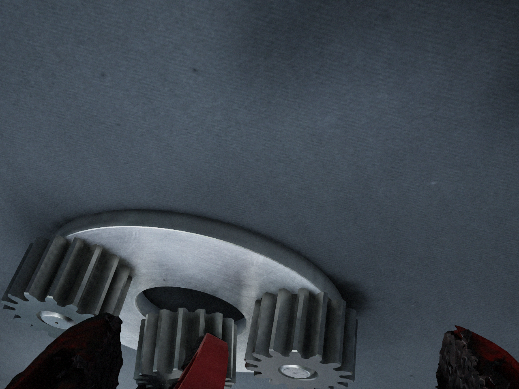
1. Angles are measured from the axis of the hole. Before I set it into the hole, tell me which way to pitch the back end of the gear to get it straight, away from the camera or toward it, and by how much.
Toward the camera by 3°
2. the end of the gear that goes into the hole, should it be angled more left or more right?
right
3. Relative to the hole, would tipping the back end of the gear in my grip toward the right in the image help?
No
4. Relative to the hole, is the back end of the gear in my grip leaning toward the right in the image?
Yes
